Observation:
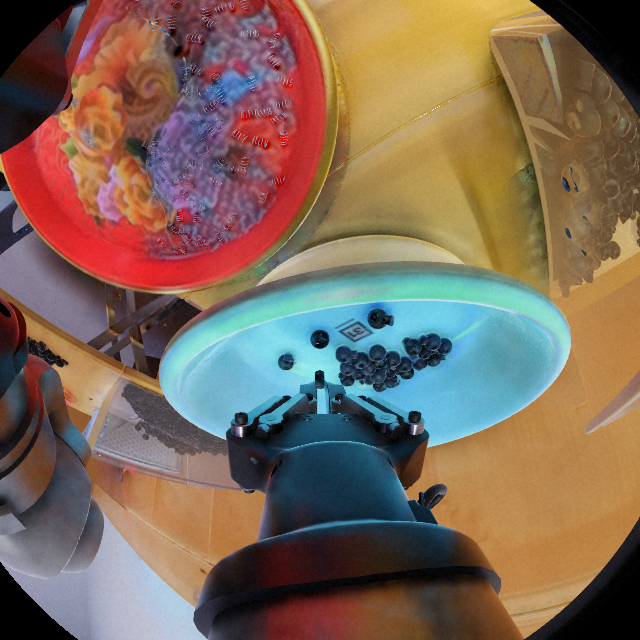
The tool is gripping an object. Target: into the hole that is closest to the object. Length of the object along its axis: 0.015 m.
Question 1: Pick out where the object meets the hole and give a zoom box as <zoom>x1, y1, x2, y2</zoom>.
<zoom>260, 330, 360, 430</zoom>
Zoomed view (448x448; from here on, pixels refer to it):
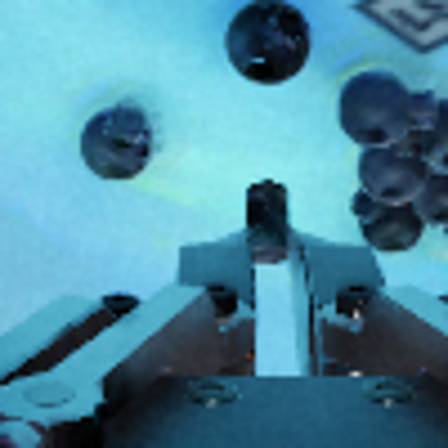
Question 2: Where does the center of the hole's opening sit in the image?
(268, 70)
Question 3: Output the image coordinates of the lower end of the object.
(267, 181)
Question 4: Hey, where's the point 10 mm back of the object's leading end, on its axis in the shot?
(267, 228)
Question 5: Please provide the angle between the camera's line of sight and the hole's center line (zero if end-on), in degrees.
58
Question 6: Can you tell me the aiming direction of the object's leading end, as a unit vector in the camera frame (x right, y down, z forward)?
[-0.02, -0.80, 0.60]
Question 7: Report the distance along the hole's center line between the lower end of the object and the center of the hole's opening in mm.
26.0 mm
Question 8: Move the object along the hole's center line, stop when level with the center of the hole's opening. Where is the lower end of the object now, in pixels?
(267, 66)
